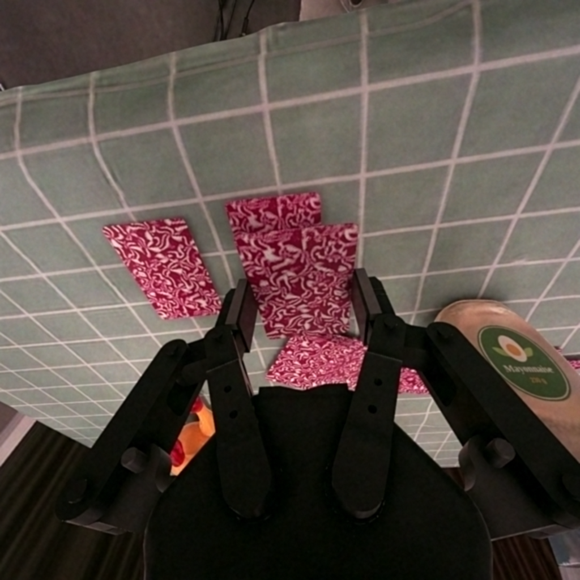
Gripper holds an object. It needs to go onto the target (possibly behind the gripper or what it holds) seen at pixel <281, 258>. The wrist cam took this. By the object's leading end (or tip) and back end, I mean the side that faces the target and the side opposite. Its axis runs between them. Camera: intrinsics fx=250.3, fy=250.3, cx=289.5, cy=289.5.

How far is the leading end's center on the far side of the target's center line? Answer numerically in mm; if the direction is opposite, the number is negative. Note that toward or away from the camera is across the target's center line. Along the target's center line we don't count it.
-2.1

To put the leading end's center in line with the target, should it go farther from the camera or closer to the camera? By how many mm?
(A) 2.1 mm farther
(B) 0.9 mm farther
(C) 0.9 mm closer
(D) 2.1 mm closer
A

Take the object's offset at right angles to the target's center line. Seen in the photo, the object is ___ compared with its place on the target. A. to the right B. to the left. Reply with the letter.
A

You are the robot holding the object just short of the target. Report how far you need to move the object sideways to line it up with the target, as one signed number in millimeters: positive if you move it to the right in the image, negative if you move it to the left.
-13.5 mm

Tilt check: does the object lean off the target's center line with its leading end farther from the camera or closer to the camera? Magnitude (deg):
6 deg closer

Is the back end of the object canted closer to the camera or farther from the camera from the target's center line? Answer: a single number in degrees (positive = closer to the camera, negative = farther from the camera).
-6
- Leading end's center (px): (302, 290)
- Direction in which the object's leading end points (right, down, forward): [-0.02, -0.73, 0.69]
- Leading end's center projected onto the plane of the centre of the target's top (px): (301, 255)
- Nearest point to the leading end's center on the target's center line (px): (278, 292)
